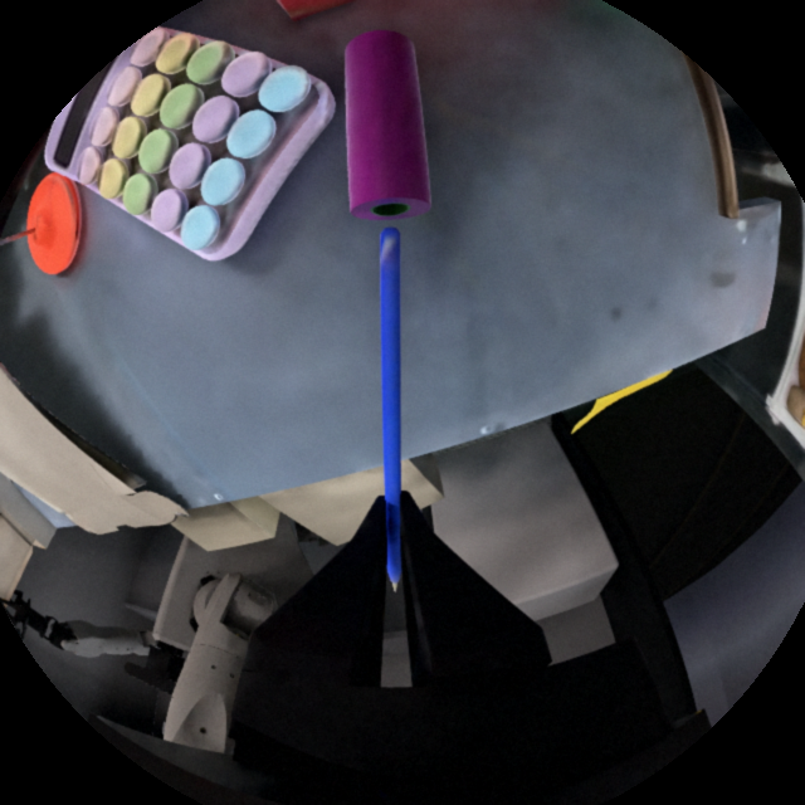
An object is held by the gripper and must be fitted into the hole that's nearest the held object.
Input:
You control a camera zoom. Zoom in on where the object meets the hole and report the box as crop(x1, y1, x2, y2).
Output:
crop(300, 170, 460, 330)
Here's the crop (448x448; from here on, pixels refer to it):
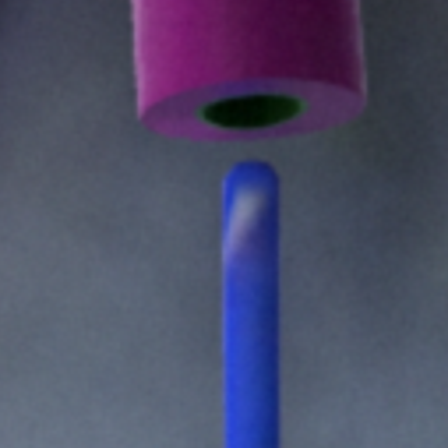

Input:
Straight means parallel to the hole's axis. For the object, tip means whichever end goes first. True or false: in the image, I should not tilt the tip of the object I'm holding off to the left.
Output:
False

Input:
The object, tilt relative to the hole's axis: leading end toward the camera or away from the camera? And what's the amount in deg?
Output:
Away, 1 deg

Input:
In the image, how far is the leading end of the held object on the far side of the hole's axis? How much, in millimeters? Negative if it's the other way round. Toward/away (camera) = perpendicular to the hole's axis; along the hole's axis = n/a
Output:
9.8

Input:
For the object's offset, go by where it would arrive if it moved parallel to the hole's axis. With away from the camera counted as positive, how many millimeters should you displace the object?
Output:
-9.8 mm
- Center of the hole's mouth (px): (253, 112)
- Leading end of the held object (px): (251, 162)
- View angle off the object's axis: 76 deg
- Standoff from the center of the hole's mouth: 2.6 mm
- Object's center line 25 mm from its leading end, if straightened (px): (267, 396)
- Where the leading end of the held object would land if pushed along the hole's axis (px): (250, 139)
